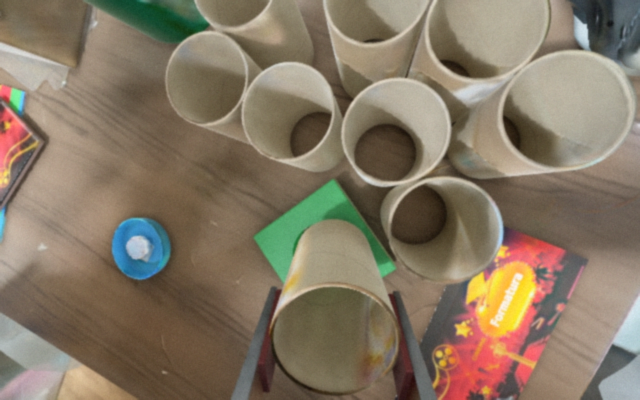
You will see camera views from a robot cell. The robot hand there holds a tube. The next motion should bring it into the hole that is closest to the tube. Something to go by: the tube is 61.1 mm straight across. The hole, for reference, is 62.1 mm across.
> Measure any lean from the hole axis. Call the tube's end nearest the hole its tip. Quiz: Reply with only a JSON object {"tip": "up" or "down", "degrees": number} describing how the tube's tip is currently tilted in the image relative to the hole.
{"tip": "up", "degrees": 10}
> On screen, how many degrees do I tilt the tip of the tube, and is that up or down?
10°, down
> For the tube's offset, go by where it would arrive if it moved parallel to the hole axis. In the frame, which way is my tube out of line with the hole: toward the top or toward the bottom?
top
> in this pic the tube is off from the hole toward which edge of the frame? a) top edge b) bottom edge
a
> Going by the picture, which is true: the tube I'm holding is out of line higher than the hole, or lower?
higher
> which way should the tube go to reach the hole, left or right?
left
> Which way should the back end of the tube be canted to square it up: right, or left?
It should be canted left.
